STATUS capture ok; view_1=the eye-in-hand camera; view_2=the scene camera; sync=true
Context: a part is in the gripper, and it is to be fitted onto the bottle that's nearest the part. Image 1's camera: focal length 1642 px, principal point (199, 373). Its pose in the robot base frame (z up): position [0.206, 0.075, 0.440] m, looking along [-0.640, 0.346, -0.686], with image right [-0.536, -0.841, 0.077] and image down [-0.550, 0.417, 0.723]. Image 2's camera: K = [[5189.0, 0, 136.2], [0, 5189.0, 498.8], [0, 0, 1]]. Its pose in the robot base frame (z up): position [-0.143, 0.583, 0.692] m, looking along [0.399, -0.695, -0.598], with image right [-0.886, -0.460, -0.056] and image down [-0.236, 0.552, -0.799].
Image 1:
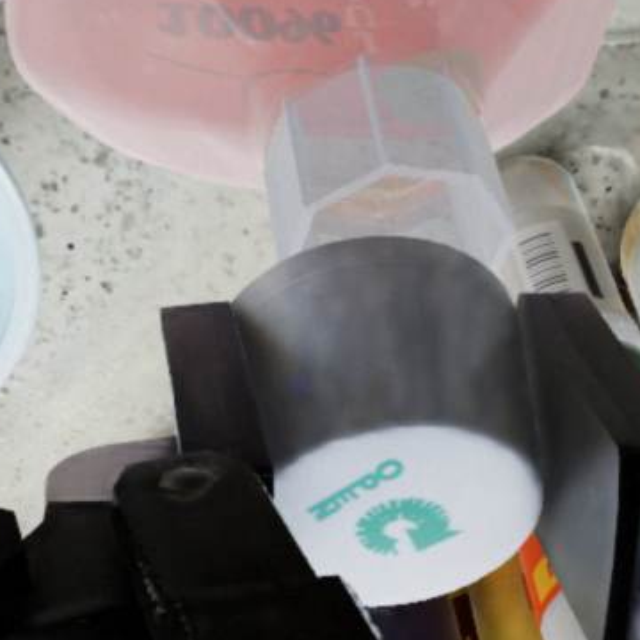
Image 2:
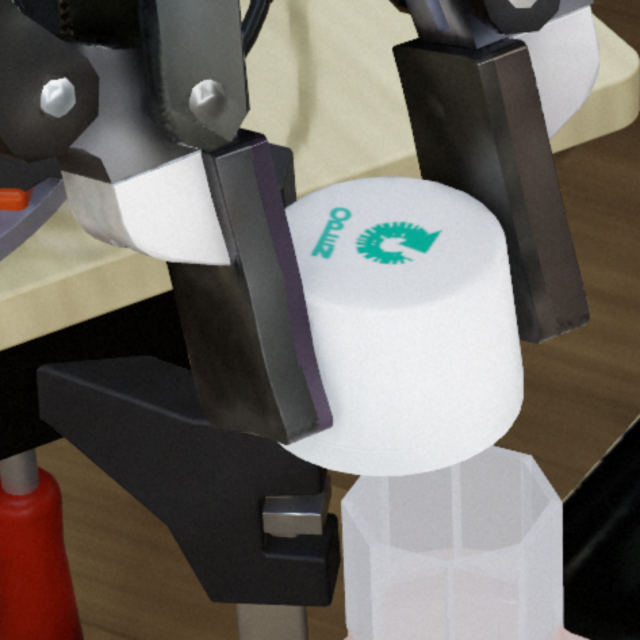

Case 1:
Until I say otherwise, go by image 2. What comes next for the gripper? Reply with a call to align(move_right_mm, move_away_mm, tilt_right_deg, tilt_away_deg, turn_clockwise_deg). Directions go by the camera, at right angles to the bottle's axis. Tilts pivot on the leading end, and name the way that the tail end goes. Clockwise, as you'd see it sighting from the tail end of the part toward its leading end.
align(7.1, 1.2, 0, 1, 0)
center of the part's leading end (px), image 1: (363, 348)
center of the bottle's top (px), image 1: (397, 254)
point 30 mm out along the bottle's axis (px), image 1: (444, 452)
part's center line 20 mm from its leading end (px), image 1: (390, 494)
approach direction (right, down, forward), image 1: [-0.08, -0.72, 0.69]
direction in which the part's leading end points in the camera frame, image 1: [-0.06, -0.73, 0.68]
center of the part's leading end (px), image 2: (390, 397)
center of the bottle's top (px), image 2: (451, 501)
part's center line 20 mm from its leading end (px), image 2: (384, 263)
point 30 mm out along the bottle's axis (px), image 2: (446, 304)
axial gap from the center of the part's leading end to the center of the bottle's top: 17.2 mm
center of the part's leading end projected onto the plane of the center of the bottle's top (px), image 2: (393, 509)
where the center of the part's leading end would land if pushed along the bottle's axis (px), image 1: (341, 240)
